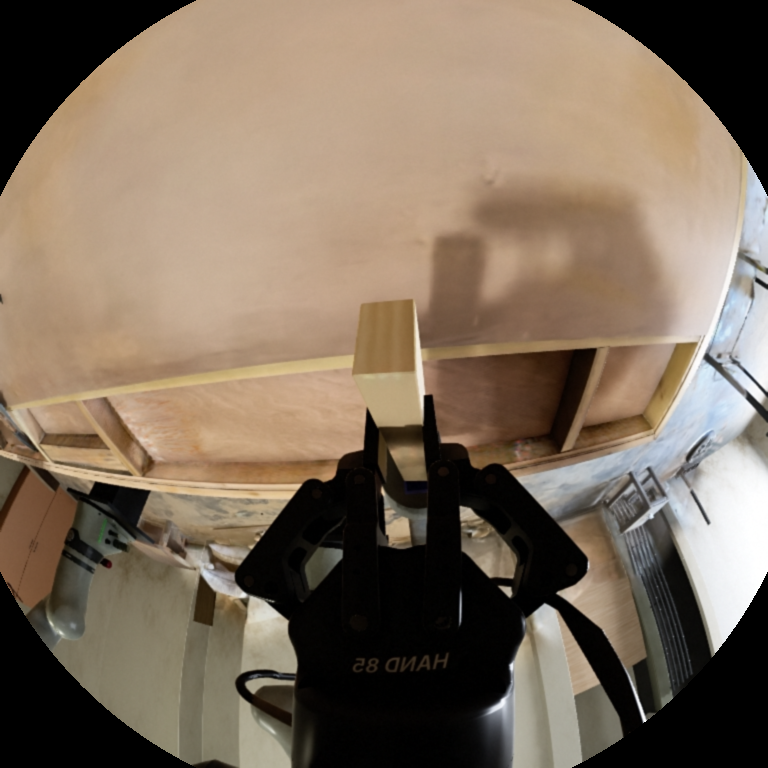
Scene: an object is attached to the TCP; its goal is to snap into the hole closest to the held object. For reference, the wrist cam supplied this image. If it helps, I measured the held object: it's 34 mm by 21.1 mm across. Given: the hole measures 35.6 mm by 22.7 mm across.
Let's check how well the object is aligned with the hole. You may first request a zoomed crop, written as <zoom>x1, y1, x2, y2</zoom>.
<zoom>330, 370, 510, 550</zoom>
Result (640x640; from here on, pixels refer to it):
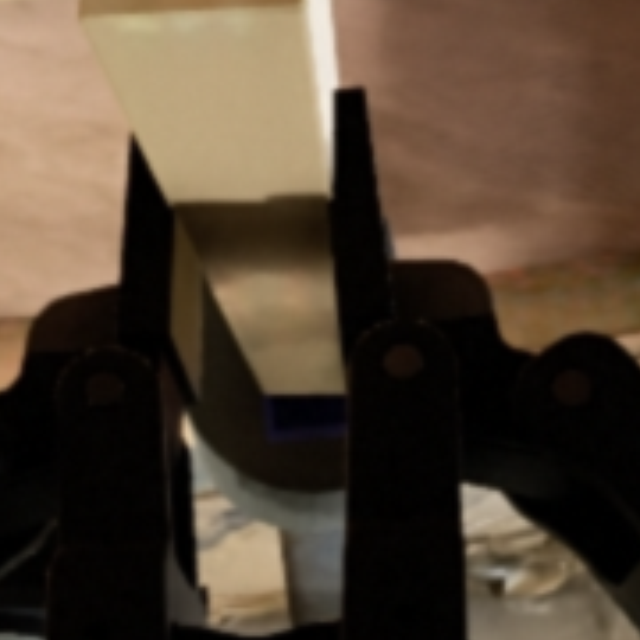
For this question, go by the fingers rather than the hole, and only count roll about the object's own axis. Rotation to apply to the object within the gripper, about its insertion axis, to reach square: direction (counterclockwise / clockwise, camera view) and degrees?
counterclockwise, 4°
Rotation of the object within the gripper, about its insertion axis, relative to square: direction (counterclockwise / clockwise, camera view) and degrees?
clockwise, 4°
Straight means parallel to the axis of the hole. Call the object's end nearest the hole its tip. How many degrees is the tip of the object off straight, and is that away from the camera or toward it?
8°, away from the camera
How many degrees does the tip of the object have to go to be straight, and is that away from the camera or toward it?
8°, toward the camera
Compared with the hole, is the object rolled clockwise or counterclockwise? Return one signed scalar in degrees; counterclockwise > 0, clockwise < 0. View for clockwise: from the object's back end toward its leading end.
-5
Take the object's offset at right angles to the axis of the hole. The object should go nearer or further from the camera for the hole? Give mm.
Nearer, 2.5 mm.
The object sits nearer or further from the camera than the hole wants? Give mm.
Further, 2.5 mm.
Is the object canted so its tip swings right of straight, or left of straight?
Right
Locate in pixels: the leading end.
(309, 324)
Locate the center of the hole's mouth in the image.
(314, 358)
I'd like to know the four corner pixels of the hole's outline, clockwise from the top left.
(264, 298), (352, 290), (367, 421), (274, 429)
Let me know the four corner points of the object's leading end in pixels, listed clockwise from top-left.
(266, 258), (353, 255), (354, 393), (263, 395)
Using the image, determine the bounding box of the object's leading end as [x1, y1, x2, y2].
[263, 255, 354, 395]
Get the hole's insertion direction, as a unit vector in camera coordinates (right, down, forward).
[0.09, 0.62, 0.78]
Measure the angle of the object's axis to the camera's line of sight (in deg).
16°
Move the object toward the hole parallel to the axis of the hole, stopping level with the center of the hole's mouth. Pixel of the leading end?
(309, 349)
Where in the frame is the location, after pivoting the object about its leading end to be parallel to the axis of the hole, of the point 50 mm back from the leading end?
(311, 224)
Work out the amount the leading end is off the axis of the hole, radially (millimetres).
2.9 mm
